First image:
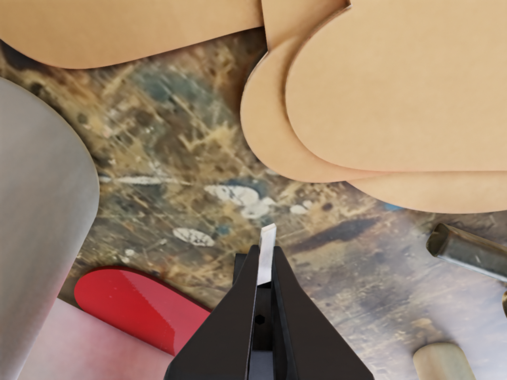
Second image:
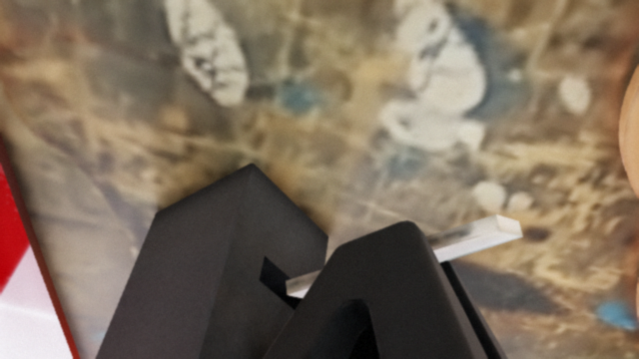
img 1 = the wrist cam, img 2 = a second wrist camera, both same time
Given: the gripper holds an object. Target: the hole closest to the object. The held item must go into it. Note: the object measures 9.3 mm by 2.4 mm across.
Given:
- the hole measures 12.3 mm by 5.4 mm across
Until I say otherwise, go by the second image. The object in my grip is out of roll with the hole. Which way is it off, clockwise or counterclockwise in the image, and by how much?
Counterclockwise, by 25°.

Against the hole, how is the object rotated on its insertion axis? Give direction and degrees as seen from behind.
Anticlockwise 25°

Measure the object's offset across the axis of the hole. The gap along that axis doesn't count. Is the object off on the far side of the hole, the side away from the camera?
No

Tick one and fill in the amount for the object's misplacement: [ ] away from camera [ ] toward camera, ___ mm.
Toward camera, 1 mm

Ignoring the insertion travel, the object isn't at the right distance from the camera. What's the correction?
Move it farther from the camera.

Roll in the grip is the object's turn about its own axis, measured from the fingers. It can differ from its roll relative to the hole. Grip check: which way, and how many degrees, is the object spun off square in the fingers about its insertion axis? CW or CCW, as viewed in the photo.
CCW 24°

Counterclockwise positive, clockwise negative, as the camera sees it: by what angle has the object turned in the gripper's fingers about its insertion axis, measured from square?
24°

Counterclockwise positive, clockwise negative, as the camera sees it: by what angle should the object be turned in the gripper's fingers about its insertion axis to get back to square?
-24°

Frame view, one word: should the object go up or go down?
up

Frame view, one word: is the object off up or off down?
down

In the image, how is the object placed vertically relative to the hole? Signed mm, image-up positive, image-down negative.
-2 mm

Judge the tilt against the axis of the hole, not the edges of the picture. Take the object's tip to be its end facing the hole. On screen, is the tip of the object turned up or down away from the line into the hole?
up
